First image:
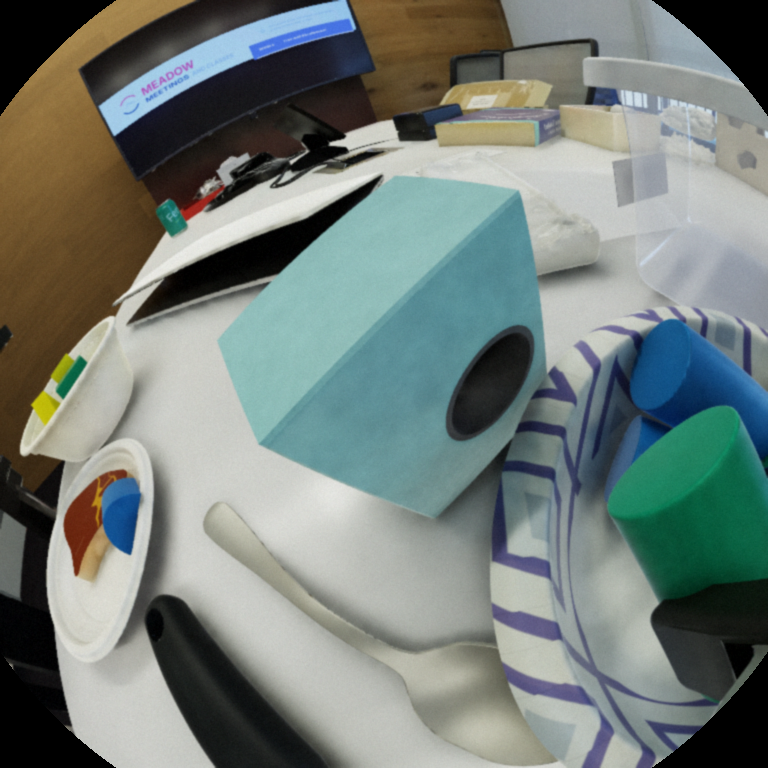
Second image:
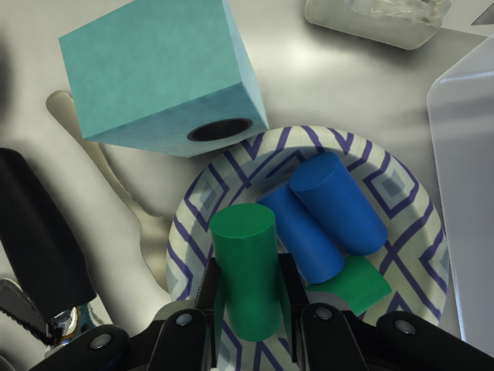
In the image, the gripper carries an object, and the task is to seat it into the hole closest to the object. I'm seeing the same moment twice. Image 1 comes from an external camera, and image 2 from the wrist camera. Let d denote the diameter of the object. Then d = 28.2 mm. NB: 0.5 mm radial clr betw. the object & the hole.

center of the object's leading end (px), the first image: [670, 458]
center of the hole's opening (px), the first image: [494, 386]
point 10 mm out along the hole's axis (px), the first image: [526, 409]
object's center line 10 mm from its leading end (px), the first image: [694, 502]
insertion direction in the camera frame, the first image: [-0.56, -0.51, 0.65]
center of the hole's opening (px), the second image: [220, 131]
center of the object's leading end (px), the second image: [241, 217]
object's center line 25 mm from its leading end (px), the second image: [248, 264]
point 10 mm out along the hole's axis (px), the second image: [225, 150]
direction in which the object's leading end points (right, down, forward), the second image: [-0.11, -0.92, -0.37]
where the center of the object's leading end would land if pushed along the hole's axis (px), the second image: [217, 121]
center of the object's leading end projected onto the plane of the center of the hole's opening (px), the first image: [494, 339]

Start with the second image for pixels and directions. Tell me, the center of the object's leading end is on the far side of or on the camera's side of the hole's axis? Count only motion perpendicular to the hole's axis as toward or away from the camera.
camera's side

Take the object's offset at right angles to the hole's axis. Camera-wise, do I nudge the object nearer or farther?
farther

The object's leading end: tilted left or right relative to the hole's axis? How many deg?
5 deg right

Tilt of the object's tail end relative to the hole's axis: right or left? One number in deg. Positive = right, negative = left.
-5

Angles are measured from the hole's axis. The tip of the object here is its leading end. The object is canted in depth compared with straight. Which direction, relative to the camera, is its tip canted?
Toward the camera

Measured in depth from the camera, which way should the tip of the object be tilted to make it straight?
Away from the camera

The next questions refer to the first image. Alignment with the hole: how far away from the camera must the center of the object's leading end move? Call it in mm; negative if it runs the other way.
12.8

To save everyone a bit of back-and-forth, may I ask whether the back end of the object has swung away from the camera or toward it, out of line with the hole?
Away

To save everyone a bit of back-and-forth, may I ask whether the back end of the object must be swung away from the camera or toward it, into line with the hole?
Toward
